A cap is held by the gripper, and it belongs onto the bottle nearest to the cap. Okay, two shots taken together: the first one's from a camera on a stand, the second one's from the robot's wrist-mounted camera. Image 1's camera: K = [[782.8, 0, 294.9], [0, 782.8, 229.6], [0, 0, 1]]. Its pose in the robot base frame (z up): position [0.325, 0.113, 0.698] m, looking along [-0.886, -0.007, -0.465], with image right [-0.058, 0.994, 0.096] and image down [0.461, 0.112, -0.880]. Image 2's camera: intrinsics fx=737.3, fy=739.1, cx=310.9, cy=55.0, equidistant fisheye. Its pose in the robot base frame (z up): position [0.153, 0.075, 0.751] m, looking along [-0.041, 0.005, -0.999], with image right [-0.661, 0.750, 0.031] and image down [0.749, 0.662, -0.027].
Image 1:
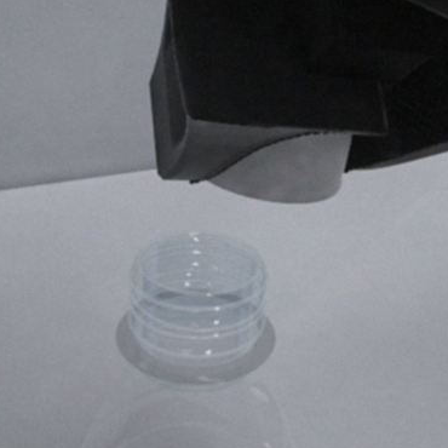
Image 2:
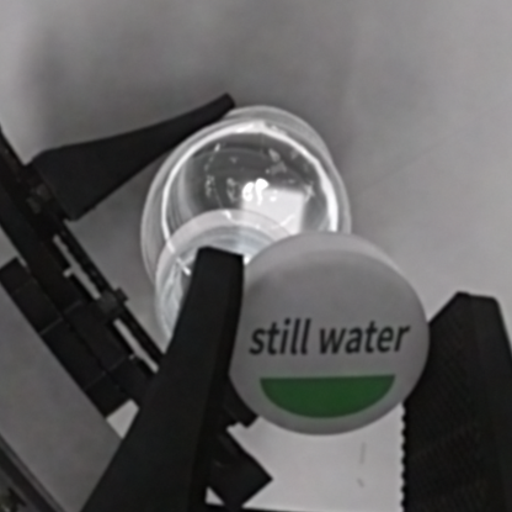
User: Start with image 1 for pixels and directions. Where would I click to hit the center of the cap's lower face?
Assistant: (264, 168)
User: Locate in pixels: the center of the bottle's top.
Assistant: (200, 259)
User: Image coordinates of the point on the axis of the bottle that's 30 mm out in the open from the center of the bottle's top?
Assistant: (206, 113)
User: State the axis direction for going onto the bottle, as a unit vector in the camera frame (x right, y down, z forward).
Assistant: [-0.10, 0.88, 0.46]
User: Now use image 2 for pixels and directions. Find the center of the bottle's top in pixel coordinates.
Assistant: (224, 311)
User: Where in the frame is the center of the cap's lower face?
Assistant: (318, 321)
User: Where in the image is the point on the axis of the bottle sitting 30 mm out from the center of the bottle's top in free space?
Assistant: (207, 374)
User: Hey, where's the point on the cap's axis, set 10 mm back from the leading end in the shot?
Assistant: (328, 345)
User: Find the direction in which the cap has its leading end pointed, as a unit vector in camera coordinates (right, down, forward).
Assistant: [-0.13, -0.02, 0.99]
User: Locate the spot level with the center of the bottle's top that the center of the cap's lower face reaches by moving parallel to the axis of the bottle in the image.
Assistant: (315, 295)
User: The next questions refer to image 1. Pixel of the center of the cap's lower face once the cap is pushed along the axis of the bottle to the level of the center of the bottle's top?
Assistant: (259, 233)
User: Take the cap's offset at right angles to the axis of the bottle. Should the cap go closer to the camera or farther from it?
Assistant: Closer
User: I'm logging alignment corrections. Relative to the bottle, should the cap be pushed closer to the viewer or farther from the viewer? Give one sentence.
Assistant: It should be pushed closer to the viewer.
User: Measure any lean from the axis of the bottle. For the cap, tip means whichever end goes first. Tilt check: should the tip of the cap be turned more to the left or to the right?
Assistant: right
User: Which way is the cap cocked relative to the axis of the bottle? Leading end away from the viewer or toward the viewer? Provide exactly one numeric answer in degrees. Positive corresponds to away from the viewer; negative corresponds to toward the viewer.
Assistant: -1
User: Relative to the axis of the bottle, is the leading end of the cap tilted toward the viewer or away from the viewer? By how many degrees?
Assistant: 1 deg toward
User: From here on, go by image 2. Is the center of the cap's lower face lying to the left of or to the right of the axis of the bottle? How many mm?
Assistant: 16 mm right
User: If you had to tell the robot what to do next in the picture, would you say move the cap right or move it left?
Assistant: I'd say move it left.
